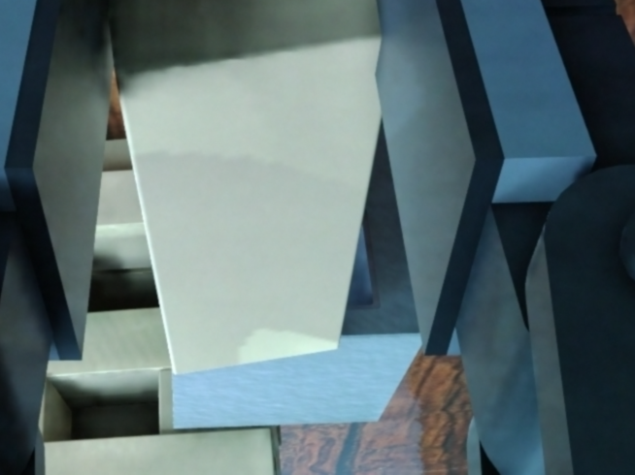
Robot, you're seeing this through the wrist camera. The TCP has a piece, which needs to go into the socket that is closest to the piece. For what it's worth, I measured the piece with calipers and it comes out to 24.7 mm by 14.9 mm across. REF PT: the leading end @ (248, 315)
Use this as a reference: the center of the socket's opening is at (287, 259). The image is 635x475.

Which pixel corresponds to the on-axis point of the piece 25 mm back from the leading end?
(247, 240)
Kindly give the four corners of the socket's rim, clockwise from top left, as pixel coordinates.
(205, 215), (360, 211), (373, 304), (209, 309)
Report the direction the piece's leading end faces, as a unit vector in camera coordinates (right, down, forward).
[0.04, 0.57, 0.82]
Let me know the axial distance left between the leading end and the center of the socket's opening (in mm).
10.8 mm
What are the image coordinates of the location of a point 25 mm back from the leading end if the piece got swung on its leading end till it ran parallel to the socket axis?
(259, 243)
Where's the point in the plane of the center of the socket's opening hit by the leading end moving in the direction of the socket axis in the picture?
(244, 340)
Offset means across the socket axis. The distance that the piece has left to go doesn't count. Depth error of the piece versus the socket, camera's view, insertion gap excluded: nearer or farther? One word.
nearer
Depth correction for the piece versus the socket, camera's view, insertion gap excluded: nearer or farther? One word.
farther
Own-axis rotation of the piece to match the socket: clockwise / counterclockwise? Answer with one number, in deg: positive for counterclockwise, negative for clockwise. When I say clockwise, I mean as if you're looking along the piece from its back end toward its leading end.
-6
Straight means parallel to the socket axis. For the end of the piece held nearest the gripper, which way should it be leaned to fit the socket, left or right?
right
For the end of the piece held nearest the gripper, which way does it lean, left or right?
left
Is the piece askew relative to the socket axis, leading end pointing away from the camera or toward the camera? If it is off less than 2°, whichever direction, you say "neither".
neither
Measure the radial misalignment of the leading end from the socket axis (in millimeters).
16.2 mm
